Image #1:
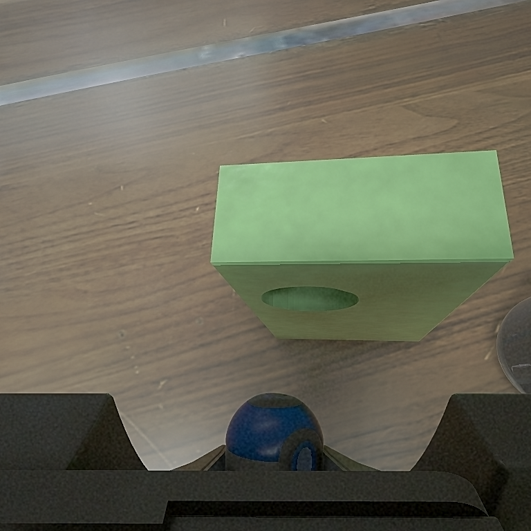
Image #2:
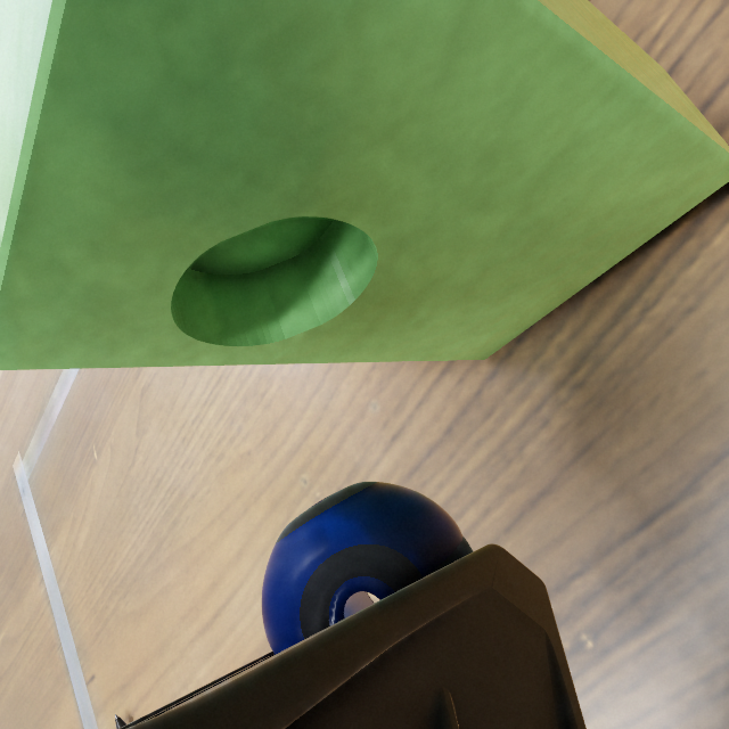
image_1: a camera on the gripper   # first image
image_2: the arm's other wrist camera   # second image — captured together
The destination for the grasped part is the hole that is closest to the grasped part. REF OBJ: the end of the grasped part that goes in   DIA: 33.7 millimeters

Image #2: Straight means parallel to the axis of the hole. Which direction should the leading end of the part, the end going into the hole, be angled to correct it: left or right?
right

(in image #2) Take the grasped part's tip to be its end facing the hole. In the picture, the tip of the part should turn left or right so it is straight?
right

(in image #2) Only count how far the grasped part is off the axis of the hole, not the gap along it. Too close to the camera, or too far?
Too far.

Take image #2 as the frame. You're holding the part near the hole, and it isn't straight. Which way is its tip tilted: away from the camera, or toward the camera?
toward

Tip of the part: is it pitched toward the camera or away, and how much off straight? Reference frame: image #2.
Toward, 10°

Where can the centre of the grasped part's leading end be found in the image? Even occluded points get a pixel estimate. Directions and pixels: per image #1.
[275, 395]

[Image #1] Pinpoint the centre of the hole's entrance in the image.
[309, 300]

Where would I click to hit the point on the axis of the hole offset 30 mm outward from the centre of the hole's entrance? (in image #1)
[308, 385]

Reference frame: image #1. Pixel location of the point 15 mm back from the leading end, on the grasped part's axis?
[274, 440]

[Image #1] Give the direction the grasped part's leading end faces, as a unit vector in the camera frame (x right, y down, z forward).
[0.03, -1.00, 0.09]

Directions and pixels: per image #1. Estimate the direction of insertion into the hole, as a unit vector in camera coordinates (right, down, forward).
[0.05, -0.94, 0.33]

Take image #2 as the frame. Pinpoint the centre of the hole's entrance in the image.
[279, 290]

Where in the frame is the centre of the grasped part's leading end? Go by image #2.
[320, 500]

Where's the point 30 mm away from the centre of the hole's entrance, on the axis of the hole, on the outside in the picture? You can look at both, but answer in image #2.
[338, 453]

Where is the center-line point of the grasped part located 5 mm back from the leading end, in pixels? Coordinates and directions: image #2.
[335, 528]

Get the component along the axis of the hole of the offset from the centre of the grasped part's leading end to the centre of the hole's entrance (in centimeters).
3.4 cm

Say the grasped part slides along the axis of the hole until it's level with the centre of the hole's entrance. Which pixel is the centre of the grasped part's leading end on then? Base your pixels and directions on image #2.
[261, 328]

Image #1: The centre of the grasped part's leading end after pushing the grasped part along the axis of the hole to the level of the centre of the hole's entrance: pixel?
[279, 301]

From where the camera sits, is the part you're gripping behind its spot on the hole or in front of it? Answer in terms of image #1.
Behind

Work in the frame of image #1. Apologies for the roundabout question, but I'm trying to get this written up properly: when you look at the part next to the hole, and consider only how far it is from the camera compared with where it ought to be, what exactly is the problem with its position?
It's too far from the camera
